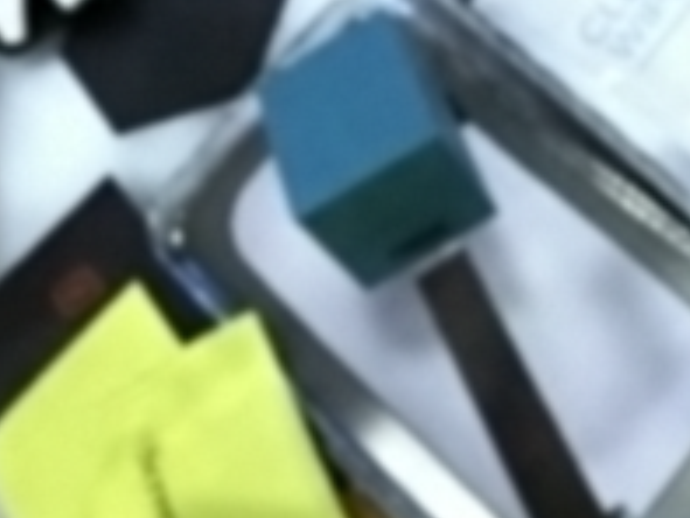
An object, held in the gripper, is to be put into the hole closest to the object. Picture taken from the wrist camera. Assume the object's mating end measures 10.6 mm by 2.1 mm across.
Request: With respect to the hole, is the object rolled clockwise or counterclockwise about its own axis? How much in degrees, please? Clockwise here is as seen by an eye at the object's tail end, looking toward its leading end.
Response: clockwise, 2.2°
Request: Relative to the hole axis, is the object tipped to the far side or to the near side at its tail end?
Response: far side
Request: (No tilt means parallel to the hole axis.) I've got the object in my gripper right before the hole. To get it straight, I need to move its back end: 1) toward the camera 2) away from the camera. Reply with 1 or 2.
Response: 1
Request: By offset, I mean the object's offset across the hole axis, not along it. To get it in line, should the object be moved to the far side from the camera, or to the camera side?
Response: To the far side from the camera, 3 mm.
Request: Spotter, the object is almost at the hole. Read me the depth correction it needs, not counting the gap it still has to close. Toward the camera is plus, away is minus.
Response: -3 mm
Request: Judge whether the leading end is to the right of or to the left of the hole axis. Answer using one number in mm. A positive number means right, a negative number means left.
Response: 2
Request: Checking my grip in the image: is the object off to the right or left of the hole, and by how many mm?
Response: Right, 2 mm
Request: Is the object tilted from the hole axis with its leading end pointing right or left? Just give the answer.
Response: left
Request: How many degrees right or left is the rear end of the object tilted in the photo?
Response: 3.4° right.
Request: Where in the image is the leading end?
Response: [440, 263]
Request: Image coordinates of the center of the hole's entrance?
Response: [418, 241]
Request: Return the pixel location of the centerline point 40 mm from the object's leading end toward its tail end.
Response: [535, 450]
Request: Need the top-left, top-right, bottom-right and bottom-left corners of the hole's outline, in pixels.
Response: [387, 252], [441, 221], [448, 229], [395, 260]
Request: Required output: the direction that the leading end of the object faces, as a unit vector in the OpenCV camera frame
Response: [-0.45, -0.69, 0.57]
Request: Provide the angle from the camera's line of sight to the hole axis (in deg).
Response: 49.7°
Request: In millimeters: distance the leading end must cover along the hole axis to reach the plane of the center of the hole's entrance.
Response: 9 mm
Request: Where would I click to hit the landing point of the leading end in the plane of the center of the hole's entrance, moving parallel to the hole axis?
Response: [425, 226]
